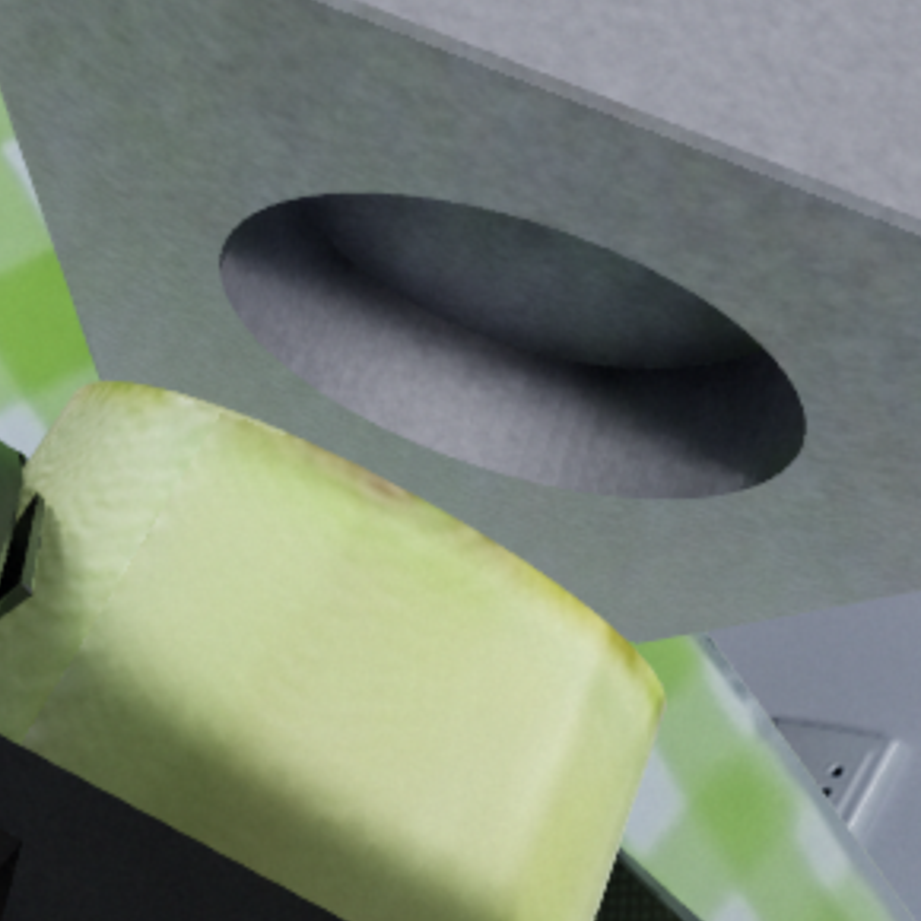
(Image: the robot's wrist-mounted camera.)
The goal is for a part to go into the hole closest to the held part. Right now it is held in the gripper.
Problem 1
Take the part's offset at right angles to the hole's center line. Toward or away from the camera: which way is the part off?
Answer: Toward the camera

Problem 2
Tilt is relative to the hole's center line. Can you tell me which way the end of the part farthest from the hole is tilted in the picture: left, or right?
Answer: Left

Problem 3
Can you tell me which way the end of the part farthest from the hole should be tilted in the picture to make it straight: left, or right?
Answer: Right

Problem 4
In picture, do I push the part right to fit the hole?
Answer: Yes

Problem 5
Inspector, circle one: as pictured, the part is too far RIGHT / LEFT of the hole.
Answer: Left
